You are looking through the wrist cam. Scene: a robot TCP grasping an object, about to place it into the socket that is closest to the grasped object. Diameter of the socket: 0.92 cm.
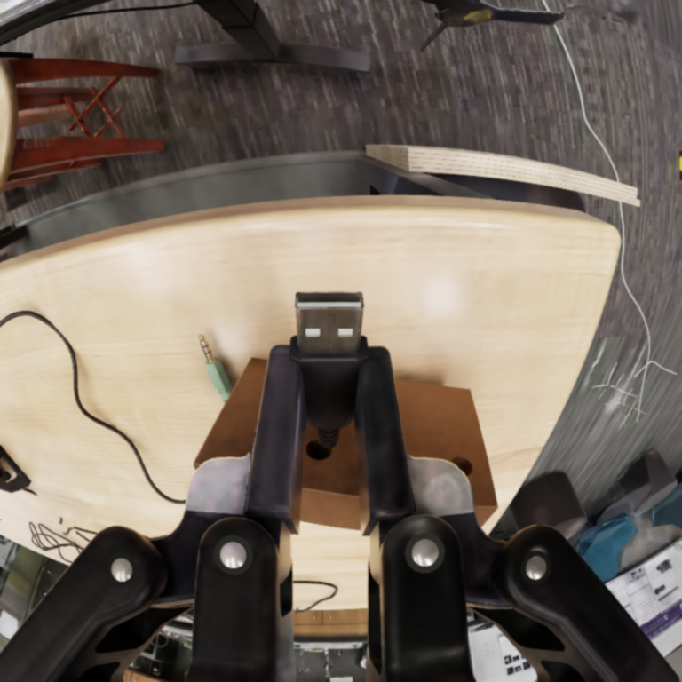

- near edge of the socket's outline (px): (317, 460)
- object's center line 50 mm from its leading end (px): (328, 327)
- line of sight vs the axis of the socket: 39°

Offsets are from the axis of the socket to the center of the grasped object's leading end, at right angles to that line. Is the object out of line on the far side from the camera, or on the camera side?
On the camera side, 6 mm.
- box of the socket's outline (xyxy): [305, 439, 332, 459]

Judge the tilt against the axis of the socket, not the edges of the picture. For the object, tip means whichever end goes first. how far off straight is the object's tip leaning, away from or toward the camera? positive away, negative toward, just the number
+16°
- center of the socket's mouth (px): (318, 449)

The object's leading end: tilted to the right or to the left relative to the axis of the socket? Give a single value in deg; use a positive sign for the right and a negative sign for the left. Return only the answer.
+3

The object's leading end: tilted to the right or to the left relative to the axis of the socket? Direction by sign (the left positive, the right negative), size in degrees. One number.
-3
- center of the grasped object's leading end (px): (328, 439)
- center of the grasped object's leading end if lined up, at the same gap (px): (320, 425)
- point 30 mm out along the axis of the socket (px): (324, 384)
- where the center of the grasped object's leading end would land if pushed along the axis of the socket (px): (325, 463)
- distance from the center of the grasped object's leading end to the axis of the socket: 7 mm
